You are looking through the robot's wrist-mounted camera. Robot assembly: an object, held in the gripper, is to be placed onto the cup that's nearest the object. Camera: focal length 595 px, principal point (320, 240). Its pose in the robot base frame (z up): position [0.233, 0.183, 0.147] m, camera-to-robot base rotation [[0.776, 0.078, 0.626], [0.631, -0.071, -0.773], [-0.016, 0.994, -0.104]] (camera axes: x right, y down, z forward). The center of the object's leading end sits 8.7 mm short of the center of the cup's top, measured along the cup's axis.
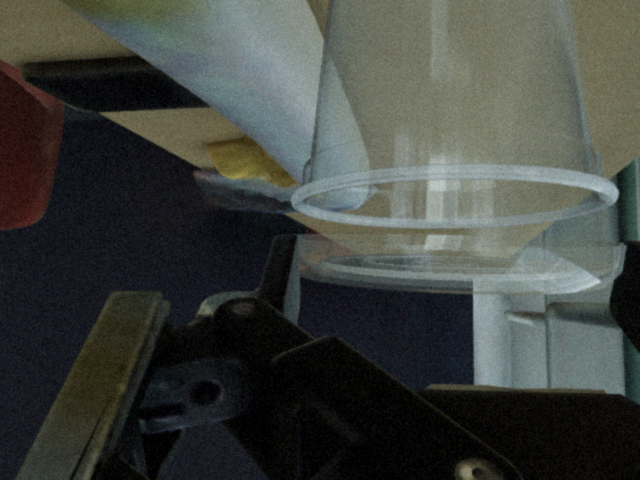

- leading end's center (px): (445, 238)
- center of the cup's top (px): (445, 210)
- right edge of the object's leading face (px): (621, 242)
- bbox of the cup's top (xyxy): [290, 178, 617, 229]
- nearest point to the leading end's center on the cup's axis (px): (445, 238)
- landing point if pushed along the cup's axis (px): (445, 209)
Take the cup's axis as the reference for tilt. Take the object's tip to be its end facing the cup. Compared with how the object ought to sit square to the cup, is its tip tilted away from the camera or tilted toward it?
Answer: Toward it
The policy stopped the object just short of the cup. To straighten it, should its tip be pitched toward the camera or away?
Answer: Its tip should be pitched away from the camera.
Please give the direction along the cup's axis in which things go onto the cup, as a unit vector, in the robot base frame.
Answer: [0.00, 0.00, -1.00]
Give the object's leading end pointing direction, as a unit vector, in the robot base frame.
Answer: [-0.09, 0.11, -0.99]
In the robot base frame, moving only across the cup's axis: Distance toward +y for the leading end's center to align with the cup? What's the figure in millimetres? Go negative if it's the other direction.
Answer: 0
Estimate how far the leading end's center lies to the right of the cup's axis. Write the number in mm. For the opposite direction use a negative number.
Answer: 0
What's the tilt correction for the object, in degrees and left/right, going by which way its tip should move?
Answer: 2° left
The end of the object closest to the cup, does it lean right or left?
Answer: It leans right.
